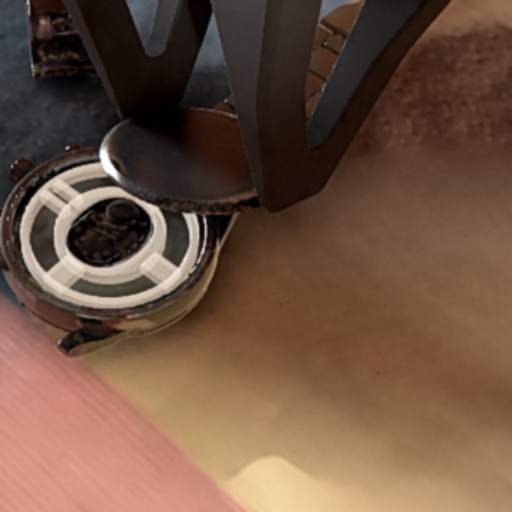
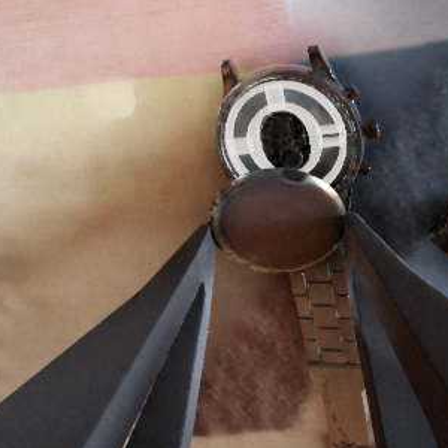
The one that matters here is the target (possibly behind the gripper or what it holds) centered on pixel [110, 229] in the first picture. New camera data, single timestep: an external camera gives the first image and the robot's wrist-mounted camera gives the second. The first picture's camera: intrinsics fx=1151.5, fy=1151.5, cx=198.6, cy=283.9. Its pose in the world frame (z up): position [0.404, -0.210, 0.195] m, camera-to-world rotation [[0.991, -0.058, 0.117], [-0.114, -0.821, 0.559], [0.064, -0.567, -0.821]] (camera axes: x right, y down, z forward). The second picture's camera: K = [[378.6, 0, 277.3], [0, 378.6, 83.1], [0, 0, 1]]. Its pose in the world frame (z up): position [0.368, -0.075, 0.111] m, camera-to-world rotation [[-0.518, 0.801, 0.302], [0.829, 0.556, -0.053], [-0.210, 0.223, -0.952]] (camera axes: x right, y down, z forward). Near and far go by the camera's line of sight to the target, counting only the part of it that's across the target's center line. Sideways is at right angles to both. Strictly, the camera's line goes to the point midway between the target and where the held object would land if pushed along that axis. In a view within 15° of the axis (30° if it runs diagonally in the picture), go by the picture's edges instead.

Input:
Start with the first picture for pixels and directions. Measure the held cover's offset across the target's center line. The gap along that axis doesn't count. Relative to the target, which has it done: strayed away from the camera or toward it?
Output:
away
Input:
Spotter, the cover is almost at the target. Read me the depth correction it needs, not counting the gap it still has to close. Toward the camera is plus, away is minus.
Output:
+13.2 mm
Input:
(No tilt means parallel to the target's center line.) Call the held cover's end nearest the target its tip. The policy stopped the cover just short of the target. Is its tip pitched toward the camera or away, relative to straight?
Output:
Its tip is pitched toward the camera.
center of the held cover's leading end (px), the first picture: (196, 162)
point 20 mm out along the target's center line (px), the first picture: (110, 163)
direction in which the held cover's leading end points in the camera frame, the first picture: [-0.10, 0.78, 0.61]
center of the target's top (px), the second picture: (283, 143)
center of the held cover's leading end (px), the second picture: (277, 221)
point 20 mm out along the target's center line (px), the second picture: (266, 174)
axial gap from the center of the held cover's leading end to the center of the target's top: 6.4 mm
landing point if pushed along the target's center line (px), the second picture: (281, 209)
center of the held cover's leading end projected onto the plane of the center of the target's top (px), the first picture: (194, 182)
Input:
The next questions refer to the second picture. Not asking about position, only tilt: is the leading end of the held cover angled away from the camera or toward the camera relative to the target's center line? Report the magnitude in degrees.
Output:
toward, 7 deg
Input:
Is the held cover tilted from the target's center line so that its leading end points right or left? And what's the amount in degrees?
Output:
left, 16 deg
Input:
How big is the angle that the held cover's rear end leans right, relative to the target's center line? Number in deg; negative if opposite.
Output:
16
